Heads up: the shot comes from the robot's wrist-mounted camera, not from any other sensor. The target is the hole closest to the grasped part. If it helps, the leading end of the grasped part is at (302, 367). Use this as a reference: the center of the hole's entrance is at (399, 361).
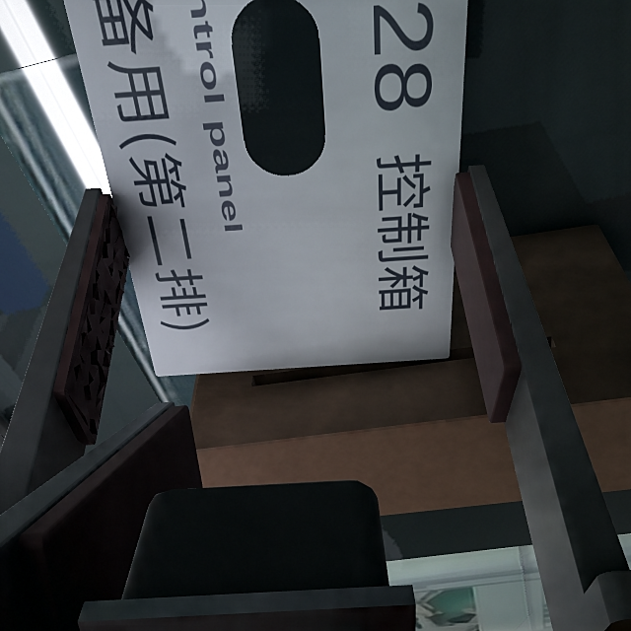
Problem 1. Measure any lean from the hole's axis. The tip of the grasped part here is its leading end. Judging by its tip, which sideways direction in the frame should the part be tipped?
Right

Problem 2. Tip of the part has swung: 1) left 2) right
1

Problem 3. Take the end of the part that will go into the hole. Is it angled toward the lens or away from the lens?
Toward the lens

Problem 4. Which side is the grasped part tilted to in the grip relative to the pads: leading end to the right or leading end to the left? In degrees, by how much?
0°

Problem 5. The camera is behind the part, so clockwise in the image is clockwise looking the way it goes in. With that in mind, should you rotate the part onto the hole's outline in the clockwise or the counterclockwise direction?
Rotate it in the clockwise direction.

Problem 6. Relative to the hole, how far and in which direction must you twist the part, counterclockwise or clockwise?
Twist it 2° clockwise.

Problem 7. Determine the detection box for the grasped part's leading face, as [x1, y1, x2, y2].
[156, 357, 448, 376]

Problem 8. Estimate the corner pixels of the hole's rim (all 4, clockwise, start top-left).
(252, 375), (551, 336), (555, 347), (251, 386)

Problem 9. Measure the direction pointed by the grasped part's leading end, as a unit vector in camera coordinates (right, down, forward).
[0.06, 0.82, 0.56]

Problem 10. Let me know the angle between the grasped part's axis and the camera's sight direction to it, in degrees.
52

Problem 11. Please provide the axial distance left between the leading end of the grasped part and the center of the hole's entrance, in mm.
4.9

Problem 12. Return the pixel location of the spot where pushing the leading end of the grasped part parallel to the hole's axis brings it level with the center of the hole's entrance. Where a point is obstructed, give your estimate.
(305, 379)

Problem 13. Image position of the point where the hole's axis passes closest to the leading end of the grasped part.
(397, 348)
